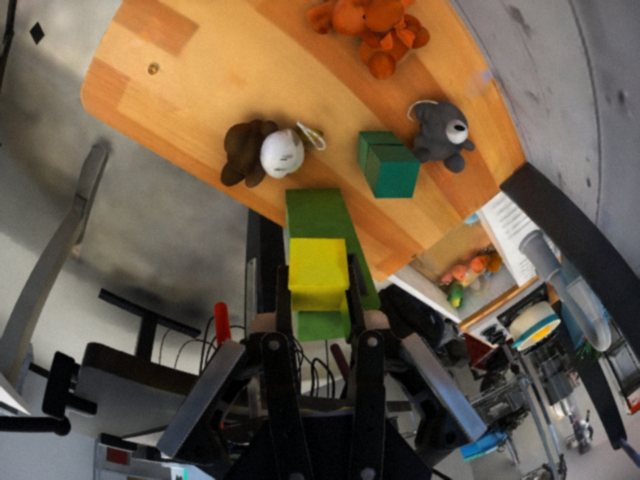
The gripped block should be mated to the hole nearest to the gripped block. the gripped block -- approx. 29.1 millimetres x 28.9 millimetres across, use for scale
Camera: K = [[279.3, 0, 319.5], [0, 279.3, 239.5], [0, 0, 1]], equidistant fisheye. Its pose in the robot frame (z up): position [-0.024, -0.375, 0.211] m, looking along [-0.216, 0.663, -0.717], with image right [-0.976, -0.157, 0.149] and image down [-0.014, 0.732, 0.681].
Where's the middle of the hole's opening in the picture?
(334,275)

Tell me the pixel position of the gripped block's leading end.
(315,288)

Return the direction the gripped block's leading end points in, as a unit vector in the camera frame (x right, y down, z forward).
[-0.06, 0.62, 0.78]

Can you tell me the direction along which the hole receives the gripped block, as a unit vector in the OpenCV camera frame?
[-0.06, 0.73, 0.68]

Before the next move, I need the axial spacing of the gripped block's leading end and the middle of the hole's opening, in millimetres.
4.5 mm

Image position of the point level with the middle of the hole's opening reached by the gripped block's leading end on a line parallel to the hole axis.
(315,293)

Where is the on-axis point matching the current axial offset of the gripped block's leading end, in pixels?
(334,270)

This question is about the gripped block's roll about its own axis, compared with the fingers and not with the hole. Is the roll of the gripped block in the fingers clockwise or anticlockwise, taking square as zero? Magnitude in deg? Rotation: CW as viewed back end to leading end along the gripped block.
0°

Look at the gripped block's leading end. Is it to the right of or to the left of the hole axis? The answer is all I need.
Left

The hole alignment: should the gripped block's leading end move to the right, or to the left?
Right

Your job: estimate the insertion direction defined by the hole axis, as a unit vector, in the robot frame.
[-0.09, 1.00, 0.00]

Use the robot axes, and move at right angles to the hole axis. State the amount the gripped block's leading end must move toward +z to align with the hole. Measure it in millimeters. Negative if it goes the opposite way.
-12.5

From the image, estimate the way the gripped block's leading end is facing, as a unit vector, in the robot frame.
[-0.12, 0.98, -0.15]

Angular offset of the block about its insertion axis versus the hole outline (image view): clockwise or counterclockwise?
clockwise

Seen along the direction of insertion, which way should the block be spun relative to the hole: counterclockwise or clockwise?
It should be spun counterclockwise.

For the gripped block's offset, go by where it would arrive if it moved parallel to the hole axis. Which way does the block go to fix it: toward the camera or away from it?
Away from the camera, 15.6 mm.

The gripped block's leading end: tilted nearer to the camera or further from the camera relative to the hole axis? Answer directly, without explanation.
Further

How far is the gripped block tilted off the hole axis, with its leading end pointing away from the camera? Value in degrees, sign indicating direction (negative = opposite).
9

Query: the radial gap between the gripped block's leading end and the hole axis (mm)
18.6 mm
